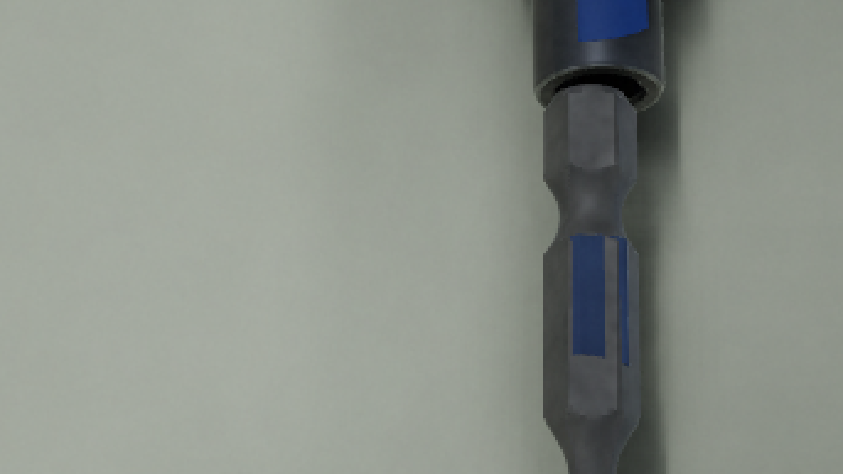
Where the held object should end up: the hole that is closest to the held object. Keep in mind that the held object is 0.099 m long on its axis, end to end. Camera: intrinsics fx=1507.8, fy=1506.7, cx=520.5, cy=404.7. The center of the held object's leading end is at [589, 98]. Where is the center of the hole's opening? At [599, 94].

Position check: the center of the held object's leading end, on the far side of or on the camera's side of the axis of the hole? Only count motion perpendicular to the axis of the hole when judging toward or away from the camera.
Camera's side
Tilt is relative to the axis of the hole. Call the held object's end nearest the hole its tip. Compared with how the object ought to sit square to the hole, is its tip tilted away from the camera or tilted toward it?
Away from the camera
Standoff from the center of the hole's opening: 2 mm
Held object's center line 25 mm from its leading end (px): [592, 415]
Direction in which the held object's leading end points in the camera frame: [0.00, -0.97, 0.25]
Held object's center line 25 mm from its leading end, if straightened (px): [598, 417]
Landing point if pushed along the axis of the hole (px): [589, 78]
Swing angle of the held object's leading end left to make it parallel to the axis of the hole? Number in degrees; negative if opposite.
1
